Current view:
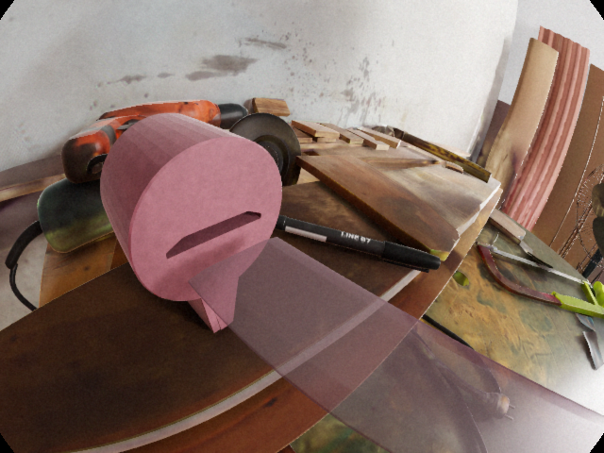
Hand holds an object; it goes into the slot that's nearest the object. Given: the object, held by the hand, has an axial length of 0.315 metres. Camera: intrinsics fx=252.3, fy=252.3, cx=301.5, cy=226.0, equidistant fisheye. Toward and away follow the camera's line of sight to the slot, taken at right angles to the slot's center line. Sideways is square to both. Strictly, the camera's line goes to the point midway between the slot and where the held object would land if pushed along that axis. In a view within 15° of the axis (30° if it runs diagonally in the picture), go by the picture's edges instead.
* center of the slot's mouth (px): [217, 229]
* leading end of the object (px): [237, 255]
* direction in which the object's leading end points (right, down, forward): [-0.75, -0.40, 0.53]
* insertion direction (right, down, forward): [-0.75, -0.47, 0.46]
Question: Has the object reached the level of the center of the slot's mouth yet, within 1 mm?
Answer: no
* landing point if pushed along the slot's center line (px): [217, 238]
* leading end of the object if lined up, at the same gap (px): [237, 247]
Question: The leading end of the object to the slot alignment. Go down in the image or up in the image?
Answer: up
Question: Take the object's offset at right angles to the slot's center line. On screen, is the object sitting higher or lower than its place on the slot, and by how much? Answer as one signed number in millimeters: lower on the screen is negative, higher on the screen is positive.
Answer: -2.2 mm
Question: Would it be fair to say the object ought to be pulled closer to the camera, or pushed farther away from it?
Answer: pulled
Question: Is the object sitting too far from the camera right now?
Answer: Yes
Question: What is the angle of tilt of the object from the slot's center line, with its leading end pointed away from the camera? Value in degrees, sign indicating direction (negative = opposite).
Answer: 4.9
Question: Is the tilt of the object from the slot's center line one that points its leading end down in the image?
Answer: yes
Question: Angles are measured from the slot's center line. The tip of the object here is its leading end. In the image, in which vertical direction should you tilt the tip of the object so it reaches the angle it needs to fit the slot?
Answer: Up
